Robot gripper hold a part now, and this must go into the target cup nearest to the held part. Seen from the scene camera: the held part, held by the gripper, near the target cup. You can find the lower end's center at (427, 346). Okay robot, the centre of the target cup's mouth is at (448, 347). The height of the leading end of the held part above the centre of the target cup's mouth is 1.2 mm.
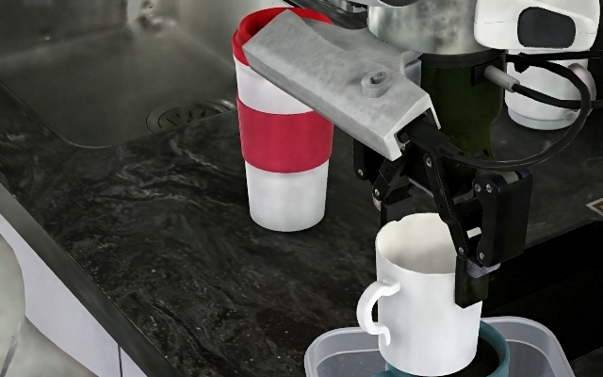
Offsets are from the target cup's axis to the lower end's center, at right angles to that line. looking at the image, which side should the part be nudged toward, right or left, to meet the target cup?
right
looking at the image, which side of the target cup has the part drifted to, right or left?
left
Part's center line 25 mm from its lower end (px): (428, 315)
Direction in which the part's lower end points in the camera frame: [0.01, 0.86, 0.51]
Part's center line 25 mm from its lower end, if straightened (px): (429, 315)
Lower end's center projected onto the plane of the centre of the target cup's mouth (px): (427, 347)
